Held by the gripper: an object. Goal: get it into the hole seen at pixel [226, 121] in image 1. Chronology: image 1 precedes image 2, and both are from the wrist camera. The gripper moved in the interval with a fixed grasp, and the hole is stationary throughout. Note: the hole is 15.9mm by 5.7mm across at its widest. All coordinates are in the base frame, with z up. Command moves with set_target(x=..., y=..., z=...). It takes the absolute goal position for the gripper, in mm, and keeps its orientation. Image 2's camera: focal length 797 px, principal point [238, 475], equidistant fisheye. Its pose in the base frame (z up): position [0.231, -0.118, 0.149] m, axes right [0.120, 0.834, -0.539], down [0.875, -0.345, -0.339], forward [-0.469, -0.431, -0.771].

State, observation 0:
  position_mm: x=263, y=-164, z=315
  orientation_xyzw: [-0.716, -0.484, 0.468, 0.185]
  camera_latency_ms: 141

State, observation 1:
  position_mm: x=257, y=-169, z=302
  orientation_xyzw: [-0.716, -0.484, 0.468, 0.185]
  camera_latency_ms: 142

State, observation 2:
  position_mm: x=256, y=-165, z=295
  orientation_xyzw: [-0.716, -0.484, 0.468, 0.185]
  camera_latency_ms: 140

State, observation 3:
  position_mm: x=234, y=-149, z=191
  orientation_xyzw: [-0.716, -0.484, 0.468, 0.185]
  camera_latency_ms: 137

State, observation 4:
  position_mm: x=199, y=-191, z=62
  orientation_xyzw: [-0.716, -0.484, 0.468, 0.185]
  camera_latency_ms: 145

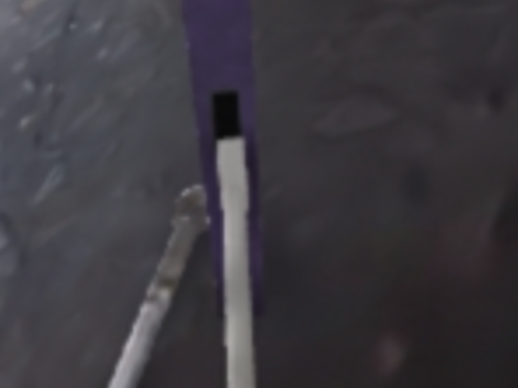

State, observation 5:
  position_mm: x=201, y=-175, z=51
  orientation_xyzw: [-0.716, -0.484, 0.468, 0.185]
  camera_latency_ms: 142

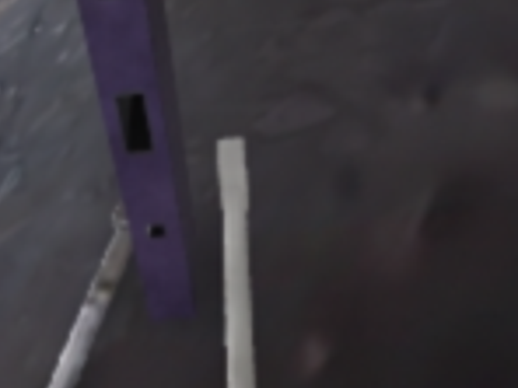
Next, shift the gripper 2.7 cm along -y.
set_target(x=201, y=-202, z=51)
